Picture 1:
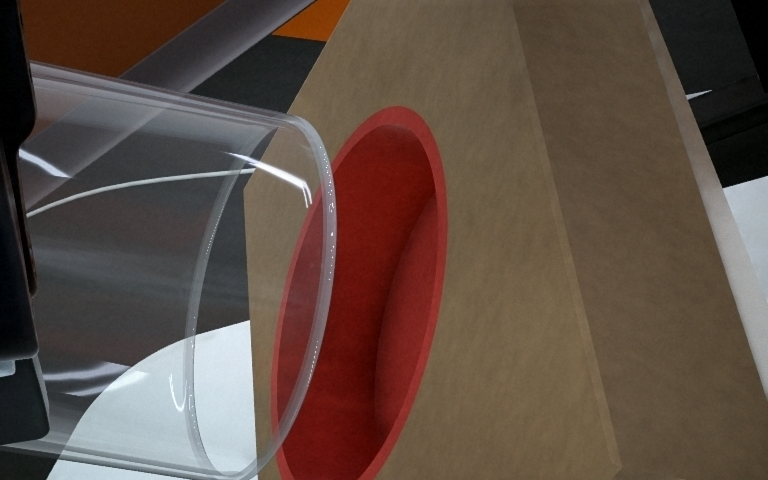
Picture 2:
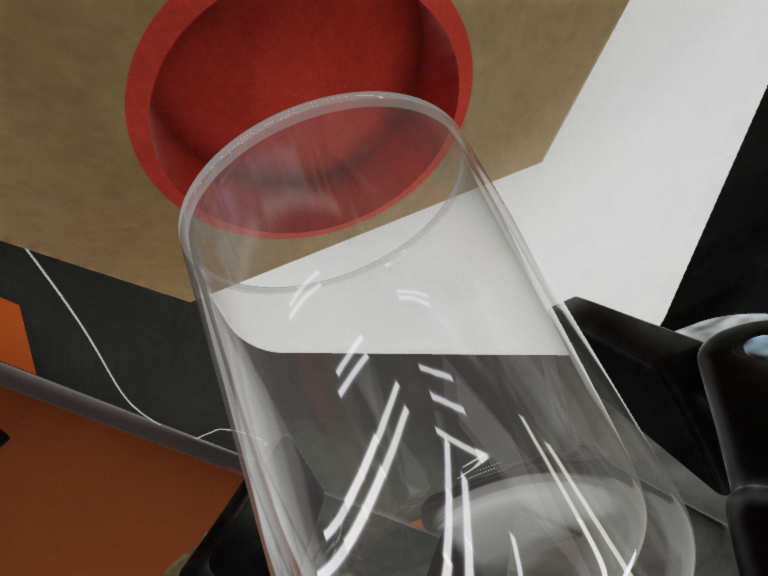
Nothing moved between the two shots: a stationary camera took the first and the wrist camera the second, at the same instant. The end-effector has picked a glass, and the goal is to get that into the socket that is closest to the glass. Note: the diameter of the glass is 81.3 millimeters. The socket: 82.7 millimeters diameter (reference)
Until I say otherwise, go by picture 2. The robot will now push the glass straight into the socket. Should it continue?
Not yet. Tilt the glass's back end 2.8° left, pivoting on its leading end. Shift the glass 3.5 mm right and 8.0 mm towards the camera. Then push it straight in.
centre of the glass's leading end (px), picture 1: (258, 298)
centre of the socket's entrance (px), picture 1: (349, 307)
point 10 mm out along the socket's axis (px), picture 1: (307, 298)
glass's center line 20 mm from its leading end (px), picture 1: (171, 282)
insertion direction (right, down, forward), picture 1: [0.90, 0.22, 0.38]
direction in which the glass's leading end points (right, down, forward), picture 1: [0.89, 0.18, 0.42]
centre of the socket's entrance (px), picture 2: (325, 151)
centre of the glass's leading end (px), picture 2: (338, 220)
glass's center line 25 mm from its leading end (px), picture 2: (370, 294)
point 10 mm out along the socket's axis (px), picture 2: (335, 178)
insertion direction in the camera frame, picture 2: [-0.35, -0.89, 0.30]
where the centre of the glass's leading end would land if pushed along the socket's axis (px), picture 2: (321, 173)
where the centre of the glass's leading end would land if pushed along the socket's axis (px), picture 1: (333, 314)
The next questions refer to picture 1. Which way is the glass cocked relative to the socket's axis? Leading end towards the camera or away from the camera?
away
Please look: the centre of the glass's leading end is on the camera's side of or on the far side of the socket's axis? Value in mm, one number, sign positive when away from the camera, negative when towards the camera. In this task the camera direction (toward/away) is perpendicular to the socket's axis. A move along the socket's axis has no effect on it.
8.4
